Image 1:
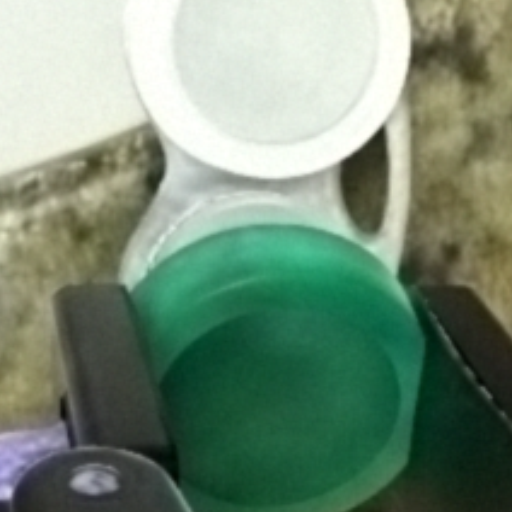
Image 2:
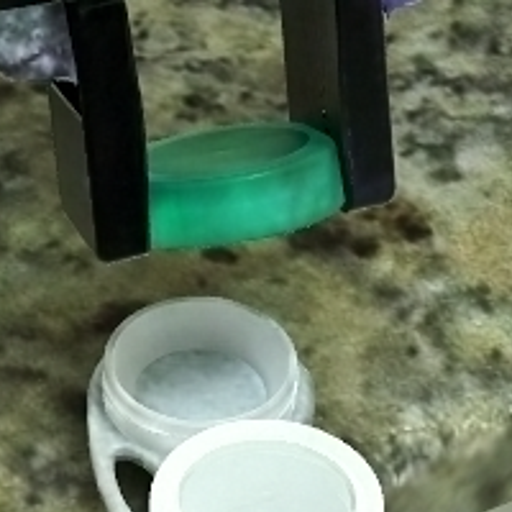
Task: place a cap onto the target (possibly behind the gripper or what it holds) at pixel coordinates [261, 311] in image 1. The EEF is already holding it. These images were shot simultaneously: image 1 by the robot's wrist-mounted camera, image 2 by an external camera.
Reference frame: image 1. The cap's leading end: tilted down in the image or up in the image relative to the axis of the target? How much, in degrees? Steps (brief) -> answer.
Leading end at (259,353)
10 mm back along its center line: (278,416)
If it were straight, that would be at (278,369)
The difference has a component of 49.2 px down in the image
At about 10.66 px/mm, that's 49.2 / 10.66 = 4.6 mm
Its tail end leans asin(4.6 / 10) = 27° that way, so its leading end points up in the image
=> up, 27°
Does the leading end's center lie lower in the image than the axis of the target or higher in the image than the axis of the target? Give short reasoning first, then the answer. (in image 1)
Leading end at (259,353), target at (261,311)
Gap along the axis ≈ 24.0 mm
Pushed straight on, it lands at (222,321)
Its miss has a component of 9.1 px down in the image
Scale that way ≈ 8.83 px/mm
Offset = 9.1 / 8.83 = 1.0 mm
=> lower
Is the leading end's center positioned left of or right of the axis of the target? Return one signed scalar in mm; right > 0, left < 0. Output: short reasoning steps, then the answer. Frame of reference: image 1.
Leading end at (259,353), target at (261,311)
Gap along the axis ≈ 24.0 mm
Pushed straight on, it lands at (222,321)
Its miss has a component of 39.0 px left
Scale that way ≈ 8.81 px/mm
Offset = 39.0 / 8.81 = 4.4 mm
=> -4.4
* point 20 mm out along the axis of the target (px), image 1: (296,337)
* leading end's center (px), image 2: (232,215)
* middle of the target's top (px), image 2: (200,359)
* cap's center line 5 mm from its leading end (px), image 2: (226,179)
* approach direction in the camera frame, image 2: [-0.02, 0.73, 0.69]
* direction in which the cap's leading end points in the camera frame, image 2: [0.15, 0.94, 0.30]
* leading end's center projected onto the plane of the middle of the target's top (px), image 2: (228,347)
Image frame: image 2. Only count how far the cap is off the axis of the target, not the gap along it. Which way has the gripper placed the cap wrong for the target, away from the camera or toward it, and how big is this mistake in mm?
Away from the camera, 2.5 mm.
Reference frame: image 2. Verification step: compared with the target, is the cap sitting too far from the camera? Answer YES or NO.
YES
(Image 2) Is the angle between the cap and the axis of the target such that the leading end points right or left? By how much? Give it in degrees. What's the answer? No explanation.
right, 10°
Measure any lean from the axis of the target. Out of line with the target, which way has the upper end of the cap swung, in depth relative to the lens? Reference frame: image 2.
Away from the lens
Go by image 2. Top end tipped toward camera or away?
away
